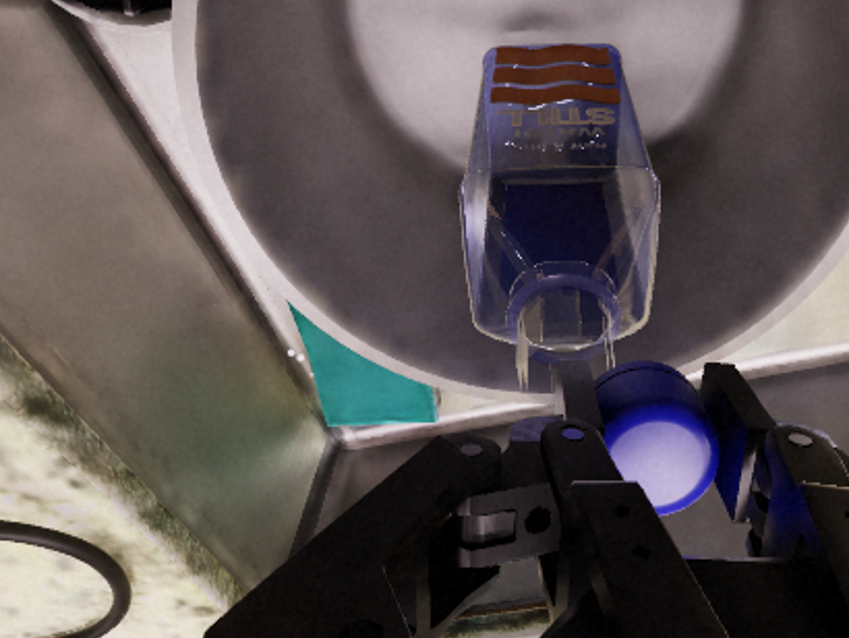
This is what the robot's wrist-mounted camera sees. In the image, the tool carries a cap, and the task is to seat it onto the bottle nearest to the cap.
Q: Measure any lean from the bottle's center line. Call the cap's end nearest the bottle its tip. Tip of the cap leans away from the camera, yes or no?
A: Yes
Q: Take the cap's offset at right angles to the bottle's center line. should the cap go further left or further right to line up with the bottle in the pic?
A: further left
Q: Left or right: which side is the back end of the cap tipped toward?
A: Right
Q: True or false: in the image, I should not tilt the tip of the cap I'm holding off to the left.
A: True
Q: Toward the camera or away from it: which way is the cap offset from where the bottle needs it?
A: Away
